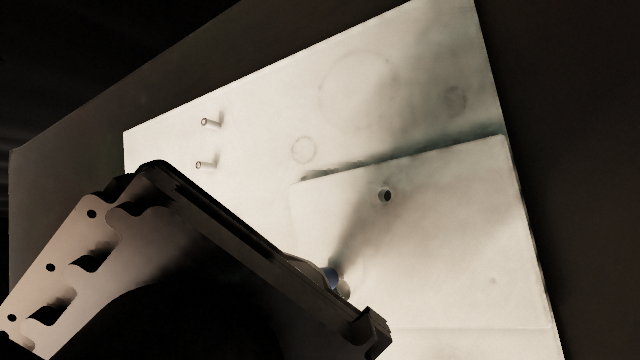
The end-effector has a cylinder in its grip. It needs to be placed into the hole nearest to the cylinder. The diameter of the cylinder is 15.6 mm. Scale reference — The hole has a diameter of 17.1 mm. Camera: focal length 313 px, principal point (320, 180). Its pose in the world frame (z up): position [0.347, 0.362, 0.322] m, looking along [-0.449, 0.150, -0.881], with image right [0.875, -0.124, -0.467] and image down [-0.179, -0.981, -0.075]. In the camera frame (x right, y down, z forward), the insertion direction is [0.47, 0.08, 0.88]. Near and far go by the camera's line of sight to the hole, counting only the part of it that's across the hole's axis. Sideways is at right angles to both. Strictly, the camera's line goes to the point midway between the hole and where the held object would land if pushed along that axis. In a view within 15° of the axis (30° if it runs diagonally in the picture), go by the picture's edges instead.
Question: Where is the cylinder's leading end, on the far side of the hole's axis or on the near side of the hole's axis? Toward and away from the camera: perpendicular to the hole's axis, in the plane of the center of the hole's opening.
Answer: far side
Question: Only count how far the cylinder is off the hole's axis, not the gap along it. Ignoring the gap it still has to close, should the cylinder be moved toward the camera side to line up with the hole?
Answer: Yes
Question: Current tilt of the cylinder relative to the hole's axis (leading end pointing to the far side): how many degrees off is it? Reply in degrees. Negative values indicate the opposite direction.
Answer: +7
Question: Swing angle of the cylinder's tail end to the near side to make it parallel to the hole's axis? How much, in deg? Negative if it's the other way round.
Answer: -7
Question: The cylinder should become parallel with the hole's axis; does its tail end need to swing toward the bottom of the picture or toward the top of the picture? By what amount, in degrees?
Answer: 5° down
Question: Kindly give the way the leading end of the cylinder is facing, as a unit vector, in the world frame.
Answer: [-0.08, -0.13, -0.99]
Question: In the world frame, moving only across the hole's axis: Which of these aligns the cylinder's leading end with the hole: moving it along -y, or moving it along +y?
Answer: -y
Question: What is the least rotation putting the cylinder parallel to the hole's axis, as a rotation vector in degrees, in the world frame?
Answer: [8, -4, 0]
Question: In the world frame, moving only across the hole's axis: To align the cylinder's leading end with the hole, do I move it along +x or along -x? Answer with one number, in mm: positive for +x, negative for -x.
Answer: +5.7
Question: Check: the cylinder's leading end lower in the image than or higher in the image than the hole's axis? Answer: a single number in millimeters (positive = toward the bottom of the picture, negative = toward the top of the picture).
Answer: -10.5
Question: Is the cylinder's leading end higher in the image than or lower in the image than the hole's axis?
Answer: higher
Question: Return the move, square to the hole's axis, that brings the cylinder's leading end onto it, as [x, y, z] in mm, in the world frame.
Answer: [5.7, -9.0, 0.0]
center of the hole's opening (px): (339, 290)
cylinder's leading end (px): (328, 278)
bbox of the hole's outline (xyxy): [327, 278, 350, 303]
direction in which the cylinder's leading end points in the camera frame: [0.41, 0.22, 0.89]
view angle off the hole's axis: 28°
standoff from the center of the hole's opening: 2.5 mm
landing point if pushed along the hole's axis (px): (330, 277)
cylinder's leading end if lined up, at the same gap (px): (337, 291)
